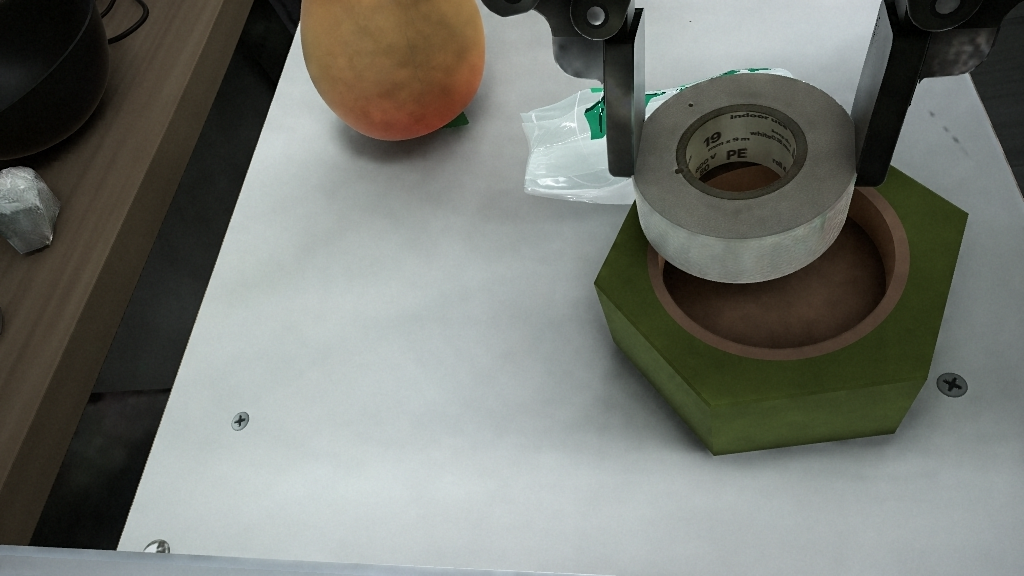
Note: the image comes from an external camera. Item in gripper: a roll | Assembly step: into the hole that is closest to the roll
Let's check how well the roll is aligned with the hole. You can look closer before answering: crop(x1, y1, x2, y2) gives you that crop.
crop(450, 40, 880, 470)
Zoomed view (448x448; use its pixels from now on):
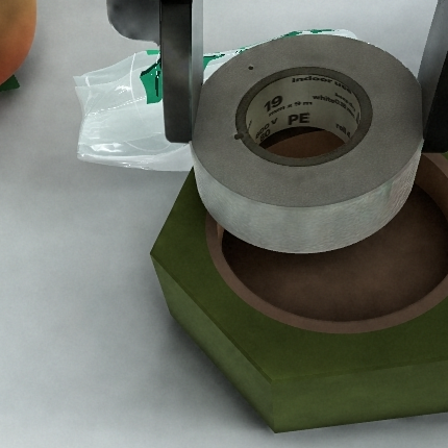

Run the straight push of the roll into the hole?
Not yet. Move the roll 9 mm to the right and 16 mm toward the viewer. Then slide it straight in.

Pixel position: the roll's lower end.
[300, 165]

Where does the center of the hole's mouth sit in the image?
[333, 218]

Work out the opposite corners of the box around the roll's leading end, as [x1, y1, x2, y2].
[196, 87, 414, 254]

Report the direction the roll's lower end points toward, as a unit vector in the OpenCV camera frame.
[0.27, 0.50, 0.83]

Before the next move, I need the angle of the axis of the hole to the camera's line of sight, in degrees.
34°

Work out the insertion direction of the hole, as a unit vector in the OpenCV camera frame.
[0.28, 0.51, 0.82]

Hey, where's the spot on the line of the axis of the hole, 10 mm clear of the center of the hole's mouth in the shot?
[335, 194]

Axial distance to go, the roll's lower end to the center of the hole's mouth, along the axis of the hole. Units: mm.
1 mm

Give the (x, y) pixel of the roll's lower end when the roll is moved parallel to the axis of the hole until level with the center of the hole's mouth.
[300, 167]

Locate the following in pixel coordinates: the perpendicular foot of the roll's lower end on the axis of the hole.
[334, 215]
